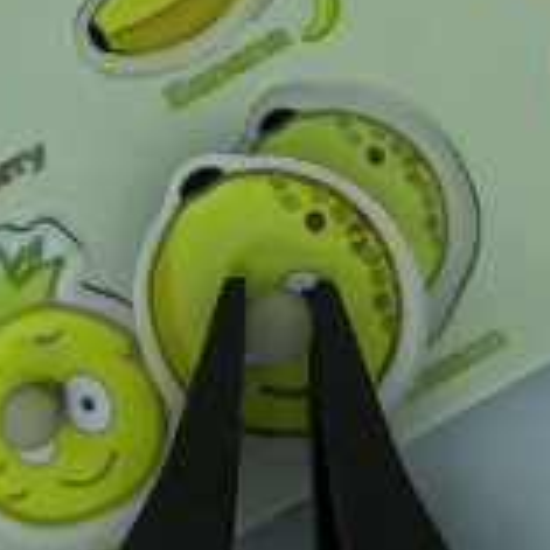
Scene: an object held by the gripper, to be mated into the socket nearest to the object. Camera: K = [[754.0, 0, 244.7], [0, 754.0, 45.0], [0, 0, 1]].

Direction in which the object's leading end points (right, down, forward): [0.02, 0.07, 1.00]

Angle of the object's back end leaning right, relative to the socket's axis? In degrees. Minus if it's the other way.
1
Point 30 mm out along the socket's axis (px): (369, 268)

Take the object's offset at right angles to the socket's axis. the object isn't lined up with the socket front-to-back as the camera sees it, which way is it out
back, away from the camera

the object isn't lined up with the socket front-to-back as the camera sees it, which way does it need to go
forward, toward the camera
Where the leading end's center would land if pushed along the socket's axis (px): (276, 276)

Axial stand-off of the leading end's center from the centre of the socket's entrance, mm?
Can't tell exactly when looking along the axis: about 10 to 26 mm. A look from the side would help.

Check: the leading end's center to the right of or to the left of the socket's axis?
Left

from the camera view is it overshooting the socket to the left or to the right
to the left
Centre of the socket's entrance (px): (347, 221)
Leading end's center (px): (278, 302)

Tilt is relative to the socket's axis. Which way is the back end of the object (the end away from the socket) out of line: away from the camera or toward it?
Toward it

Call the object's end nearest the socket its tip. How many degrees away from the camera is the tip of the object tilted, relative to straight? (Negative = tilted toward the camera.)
4°
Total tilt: 4°
